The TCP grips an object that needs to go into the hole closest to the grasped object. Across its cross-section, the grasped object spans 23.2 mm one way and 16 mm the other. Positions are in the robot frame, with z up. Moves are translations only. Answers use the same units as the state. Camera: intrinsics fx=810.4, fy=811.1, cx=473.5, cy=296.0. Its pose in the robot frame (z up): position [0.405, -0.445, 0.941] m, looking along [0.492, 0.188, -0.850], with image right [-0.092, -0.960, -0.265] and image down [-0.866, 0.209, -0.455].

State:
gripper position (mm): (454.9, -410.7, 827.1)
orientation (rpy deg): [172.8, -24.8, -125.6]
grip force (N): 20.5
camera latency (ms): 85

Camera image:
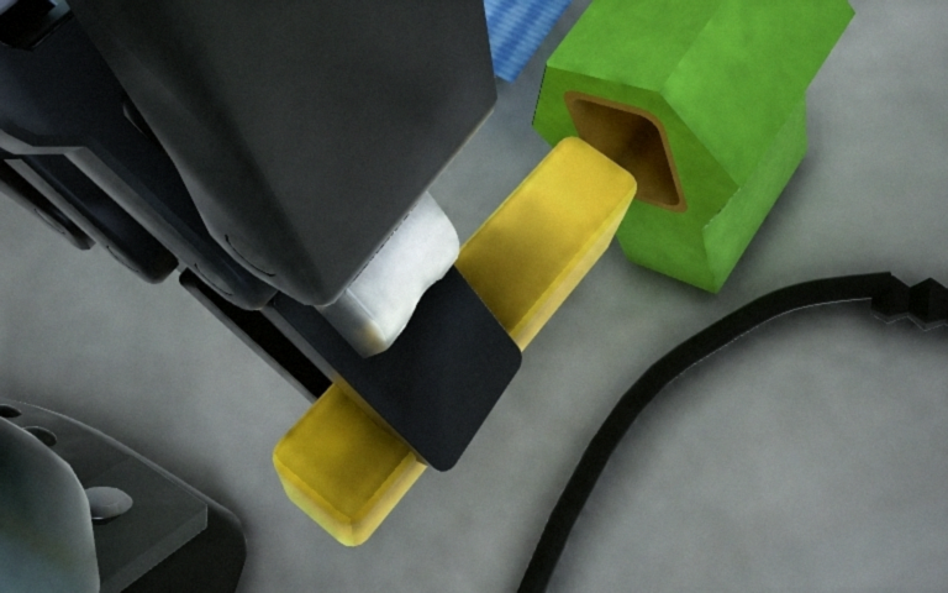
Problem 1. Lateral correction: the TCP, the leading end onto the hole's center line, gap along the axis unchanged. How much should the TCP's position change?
(-0.9, -1.0, -0.7)
